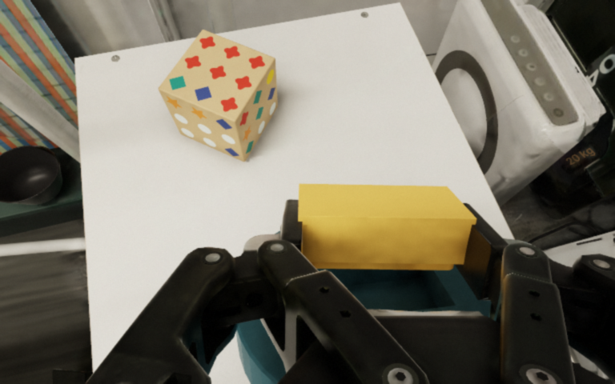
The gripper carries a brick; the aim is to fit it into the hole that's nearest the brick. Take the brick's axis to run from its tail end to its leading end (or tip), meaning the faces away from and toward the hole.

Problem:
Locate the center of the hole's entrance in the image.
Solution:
(370, 286)
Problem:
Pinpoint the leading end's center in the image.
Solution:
(374, 252)
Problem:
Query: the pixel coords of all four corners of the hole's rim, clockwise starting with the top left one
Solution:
(294, 269), (424, 256), (455, 305), (304, 324)
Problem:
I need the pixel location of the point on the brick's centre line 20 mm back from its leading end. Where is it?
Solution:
(379, 208)
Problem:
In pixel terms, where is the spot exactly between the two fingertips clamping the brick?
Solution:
(372, 215)
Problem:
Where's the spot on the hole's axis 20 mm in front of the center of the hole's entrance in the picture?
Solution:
(374, 251)
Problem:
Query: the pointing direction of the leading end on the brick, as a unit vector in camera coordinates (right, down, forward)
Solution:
[-0.02, 0.92, 0.38]
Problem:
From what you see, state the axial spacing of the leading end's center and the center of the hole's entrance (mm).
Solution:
22 mm
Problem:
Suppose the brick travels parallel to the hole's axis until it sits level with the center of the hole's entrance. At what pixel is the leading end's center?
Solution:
(370, 290)
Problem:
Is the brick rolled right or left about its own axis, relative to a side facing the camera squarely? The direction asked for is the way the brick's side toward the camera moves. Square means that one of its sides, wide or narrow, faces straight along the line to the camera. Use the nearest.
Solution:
right
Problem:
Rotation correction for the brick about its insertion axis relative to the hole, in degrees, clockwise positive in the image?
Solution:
-8.2
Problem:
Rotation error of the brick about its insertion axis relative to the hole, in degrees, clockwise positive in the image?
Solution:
+8.2
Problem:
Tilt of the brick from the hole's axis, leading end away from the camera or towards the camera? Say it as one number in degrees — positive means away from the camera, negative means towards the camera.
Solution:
-8.3
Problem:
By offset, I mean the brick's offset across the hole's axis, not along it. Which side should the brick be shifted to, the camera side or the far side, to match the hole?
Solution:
The far side, 2 mm.
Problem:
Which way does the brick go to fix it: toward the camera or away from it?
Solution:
Away from the camera, 2 mm.
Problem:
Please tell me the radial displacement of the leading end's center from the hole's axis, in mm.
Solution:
2 mm
